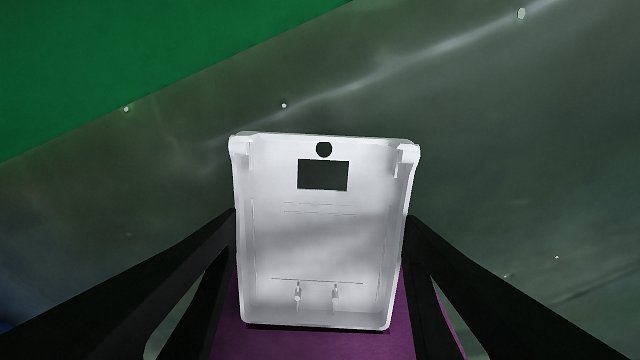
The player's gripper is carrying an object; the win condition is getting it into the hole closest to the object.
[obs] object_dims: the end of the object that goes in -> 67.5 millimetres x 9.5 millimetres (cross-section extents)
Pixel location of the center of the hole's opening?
[315, 321]

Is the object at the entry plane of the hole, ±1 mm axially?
yes

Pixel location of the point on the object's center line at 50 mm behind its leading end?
[319, 226]

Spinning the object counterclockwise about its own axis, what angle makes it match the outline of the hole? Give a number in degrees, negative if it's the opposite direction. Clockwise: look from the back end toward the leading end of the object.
1.2

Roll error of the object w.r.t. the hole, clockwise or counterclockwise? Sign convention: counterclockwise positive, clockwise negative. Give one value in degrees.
-1.2

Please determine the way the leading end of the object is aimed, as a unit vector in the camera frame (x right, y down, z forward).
[-0.04, 0.93, 0.37]

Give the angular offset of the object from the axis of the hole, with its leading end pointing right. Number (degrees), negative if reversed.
0.2

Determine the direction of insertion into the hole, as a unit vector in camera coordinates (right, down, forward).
[-0.05, 0.90, 0.43]

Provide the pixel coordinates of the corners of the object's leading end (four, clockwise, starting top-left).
[248, 307], [383, 314], [387, 331], [242, 323]

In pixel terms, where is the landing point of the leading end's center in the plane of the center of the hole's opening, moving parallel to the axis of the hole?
[315, 320]

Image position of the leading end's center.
[315, 319]

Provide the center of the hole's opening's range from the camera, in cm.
15.0 cm

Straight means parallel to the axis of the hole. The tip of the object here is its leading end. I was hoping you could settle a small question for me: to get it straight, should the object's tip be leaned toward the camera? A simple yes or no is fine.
No
